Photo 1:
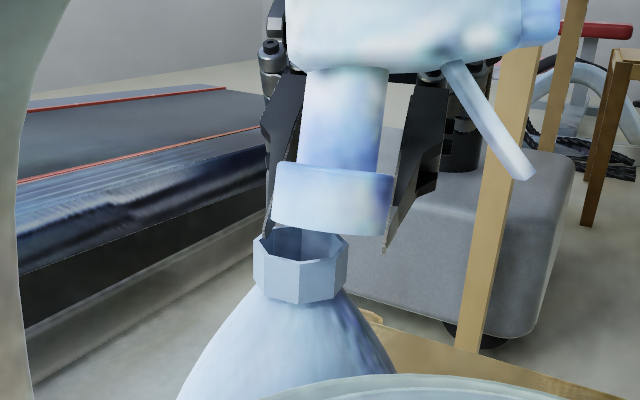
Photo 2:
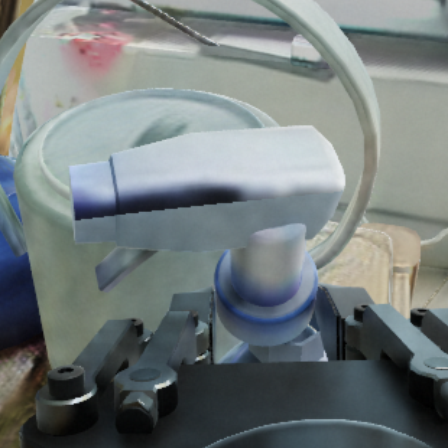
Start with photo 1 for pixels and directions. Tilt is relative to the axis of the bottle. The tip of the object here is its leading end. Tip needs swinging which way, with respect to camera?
Away from the camera.
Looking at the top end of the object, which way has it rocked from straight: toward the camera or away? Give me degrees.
Away from the camera, 17°
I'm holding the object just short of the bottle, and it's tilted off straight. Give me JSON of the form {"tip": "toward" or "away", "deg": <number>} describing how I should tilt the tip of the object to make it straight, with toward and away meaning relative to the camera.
{"tip": "away", "deg": 17}
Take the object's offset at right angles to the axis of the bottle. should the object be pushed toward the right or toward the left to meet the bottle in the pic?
toward the left
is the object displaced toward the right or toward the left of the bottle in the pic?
toward the right
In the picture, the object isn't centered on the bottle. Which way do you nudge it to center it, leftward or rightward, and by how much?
Leftward, 8 mm
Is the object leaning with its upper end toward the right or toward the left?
Its upper end is leaning toward the right.
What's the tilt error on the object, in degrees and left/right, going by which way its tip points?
5° left
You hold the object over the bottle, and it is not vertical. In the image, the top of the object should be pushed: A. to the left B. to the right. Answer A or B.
A
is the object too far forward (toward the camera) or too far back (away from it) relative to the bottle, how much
too far forward, 2 mm
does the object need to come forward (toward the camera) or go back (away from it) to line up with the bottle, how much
back, 2 mm
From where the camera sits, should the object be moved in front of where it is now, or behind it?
behind
